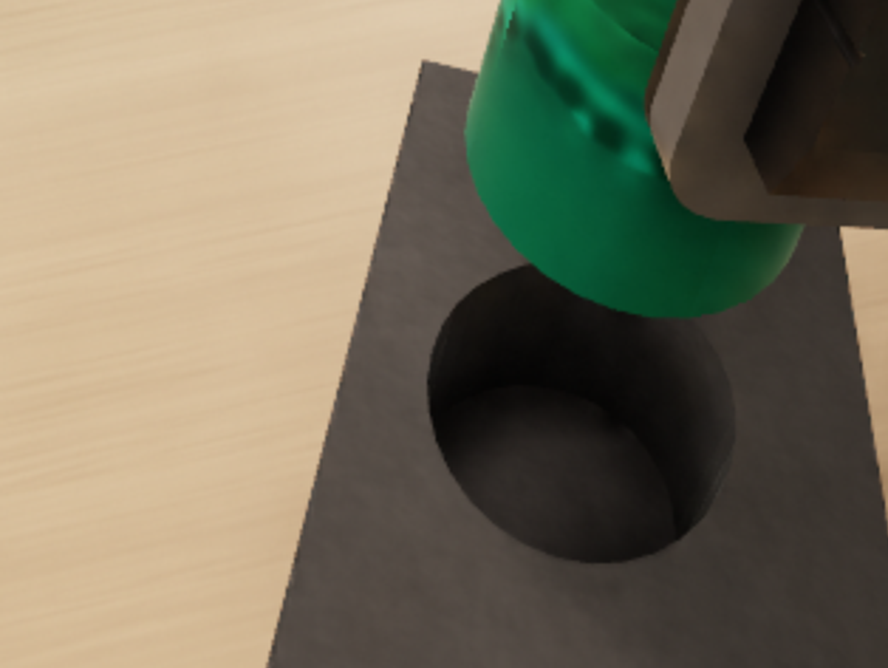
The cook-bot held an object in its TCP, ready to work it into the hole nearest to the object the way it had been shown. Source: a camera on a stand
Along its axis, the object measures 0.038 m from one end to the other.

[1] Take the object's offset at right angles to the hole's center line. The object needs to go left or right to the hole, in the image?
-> Right
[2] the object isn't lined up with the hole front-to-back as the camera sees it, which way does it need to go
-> back, away from the camera
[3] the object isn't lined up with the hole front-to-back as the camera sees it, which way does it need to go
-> back, away from the camera
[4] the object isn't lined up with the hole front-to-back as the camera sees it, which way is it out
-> forward, toward the camera
